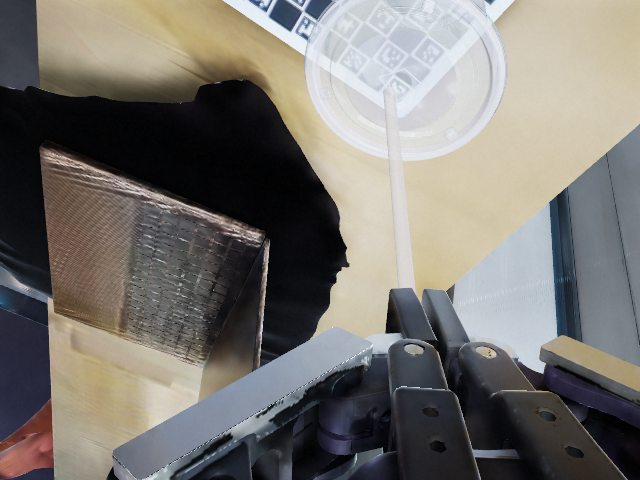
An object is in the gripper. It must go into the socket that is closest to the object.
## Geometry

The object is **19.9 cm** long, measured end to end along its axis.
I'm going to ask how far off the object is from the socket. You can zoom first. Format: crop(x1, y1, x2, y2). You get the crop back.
crop(330, 50, 430, 150)
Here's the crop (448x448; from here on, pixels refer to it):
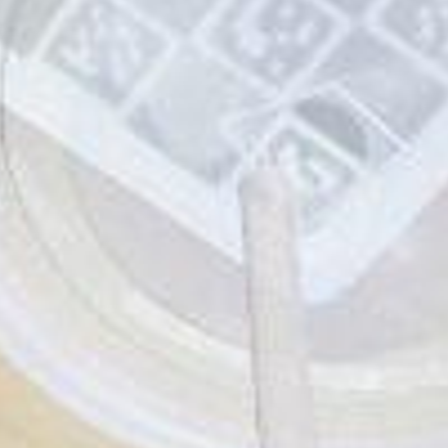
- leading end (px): [265, 187]
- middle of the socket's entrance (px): [304, 155]
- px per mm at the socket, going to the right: 8.9
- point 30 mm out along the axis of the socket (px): [265, 310]
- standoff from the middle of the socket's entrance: 6.4 mm
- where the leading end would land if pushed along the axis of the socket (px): [273, 156]
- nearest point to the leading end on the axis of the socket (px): [296, 186]
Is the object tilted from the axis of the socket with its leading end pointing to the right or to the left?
left
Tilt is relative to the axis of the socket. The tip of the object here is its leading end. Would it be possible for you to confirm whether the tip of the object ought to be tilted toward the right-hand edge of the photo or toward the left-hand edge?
It ought to be tilted toward the right-hand edge.
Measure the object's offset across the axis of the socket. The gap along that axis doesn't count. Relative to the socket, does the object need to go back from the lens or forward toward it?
Forward toward the lens, 1.1 mm.
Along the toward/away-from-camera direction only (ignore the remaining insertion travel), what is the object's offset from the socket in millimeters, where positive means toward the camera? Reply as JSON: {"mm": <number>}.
{"mm": -1.1}
